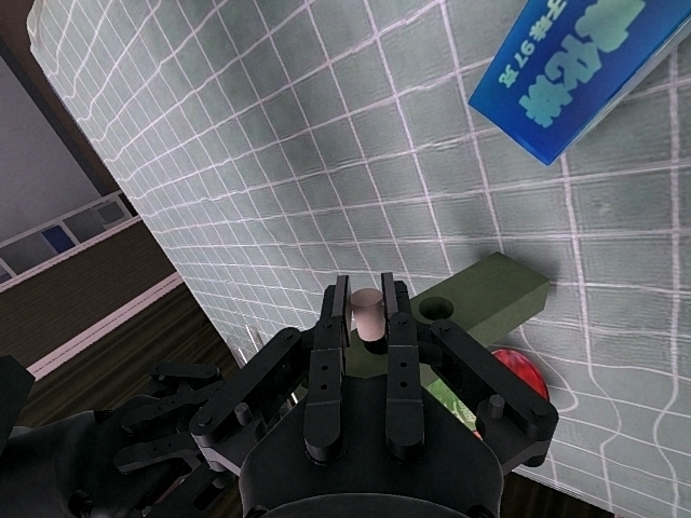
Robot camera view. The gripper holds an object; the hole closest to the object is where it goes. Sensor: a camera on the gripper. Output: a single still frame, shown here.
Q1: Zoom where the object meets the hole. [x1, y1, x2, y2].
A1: [340, 280, 450, 390]
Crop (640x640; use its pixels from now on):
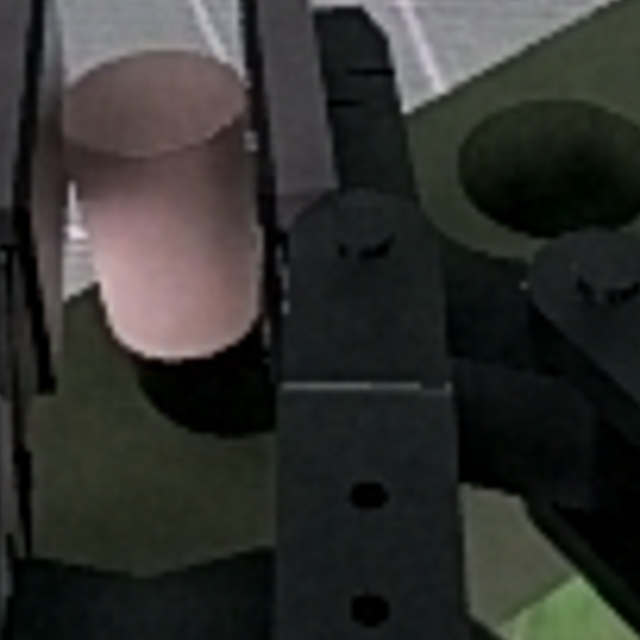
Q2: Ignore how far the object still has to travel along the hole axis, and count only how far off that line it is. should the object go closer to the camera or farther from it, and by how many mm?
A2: closer to the camera, 2.7 mm
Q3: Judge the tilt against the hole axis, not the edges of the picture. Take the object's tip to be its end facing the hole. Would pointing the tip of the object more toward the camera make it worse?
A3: Yes
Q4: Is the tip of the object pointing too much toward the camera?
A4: Yes
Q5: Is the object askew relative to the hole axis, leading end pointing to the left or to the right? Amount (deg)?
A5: 0 degrees
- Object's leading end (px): (184, 312)
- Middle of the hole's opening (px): (237, 351)
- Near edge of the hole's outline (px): (252, 436)
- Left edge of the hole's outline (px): (132, 366)
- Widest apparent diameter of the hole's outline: 213 px
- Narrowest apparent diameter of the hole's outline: 165 px
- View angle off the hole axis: 41 degrees
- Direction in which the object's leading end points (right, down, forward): [0.16, 0.89, 0.44]
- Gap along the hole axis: 4.1 mm
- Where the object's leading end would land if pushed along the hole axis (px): (188, 338)
